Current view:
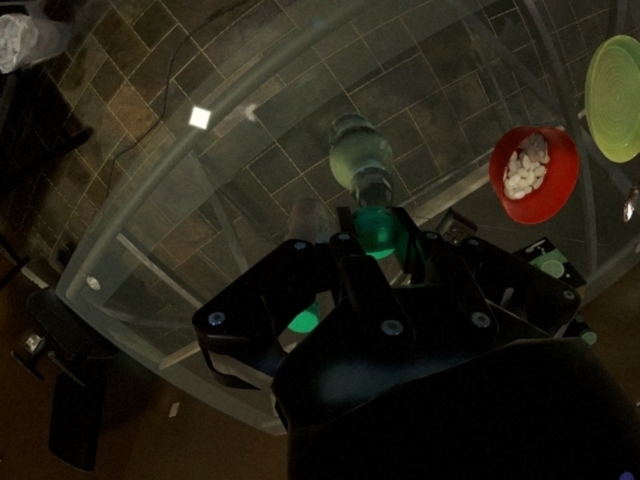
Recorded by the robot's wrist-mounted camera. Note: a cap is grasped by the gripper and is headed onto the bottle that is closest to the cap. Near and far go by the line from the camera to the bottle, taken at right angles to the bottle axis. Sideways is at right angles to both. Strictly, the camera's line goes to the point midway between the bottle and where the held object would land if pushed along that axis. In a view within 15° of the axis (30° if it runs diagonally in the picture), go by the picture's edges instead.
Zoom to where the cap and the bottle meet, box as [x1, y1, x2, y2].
[310, 140, 420, 250]
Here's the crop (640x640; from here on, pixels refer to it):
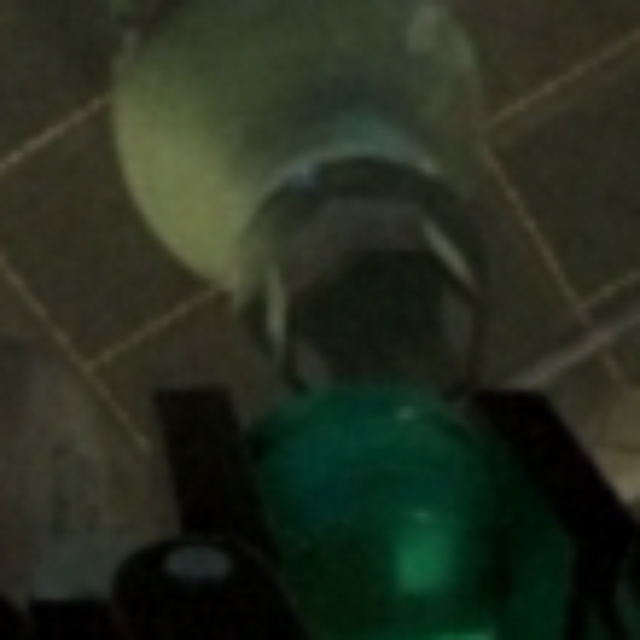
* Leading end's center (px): (351, 482)
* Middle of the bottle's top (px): (384, 343)
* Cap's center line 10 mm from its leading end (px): (366, 560)
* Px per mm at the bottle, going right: 10.4
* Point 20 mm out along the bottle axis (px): (420, 443)
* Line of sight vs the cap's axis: 46.2°
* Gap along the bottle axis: 7.4 mm
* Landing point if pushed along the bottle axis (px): (341, 444)
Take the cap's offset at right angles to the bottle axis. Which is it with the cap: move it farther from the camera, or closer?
Move it closer to the camera, 9.2 mm.
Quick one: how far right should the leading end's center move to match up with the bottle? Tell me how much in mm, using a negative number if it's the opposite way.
7.0
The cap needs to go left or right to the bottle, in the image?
Right
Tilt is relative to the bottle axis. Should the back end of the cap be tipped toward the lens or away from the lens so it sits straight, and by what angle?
Toward the lens, 15.0°
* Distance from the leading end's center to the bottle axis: 11.6 mm
